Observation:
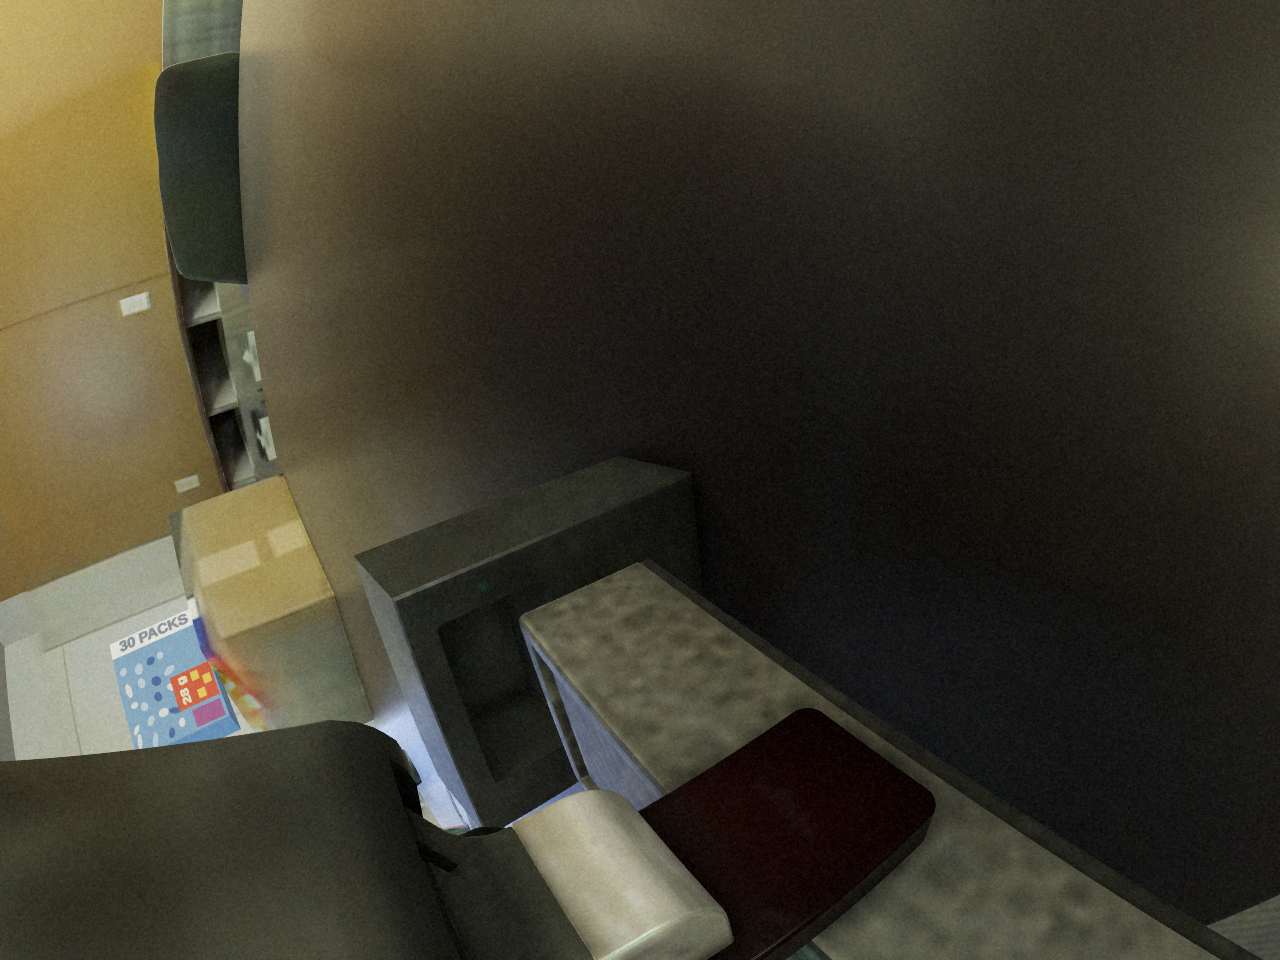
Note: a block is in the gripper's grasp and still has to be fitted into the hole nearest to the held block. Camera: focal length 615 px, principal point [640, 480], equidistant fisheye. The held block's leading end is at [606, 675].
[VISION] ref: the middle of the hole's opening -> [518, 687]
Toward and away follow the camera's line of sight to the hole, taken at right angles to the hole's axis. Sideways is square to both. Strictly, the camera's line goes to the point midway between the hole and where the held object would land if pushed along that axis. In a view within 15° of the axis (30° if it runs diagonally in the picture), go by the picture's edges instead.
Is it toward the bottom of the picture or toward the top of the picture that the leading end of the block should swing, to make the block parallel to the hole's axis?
Down
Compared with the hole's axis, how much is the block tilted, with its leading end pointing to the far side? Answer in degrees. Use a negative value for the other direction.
+1
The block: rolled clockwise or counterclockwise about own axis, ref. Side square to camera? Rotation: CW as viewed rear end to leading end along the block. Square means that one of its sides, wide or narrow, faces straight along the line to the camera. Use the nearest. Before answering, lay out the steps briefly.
Across its leading end, its midline runs from [545, 706] to [662, 646]
Square to the camera, that would run from [555, 720] to [656, 630]
So it's rolled about 21° clockwise
=> Clockwise
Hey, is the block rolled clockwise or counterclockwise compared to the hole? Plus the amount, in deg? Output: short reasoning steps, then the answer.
Across its leading end, its midline runs from [545, 706] to [662, 646]
Matched to the hole, that would run from [544, 702] to [663, 649]
So it's rolled about 4° counterclockwise
=> Counterclockwise, 4°
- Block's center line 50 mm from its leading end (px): [762, 834]
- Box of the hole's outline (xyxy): [435, 576, 584, 785]
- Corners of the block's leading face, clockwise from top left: [514, 613], [646, 552], [675, 719], [571, 777]
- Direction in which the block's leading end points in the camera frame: [-0.53, -0.29, 0.80]
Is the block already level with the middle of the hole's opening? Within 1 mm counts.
No
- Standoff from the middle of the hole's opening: 31.1 mm
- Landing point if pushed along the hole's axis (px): [529, 624]
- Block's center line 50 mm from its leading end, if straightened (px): [799, 791]
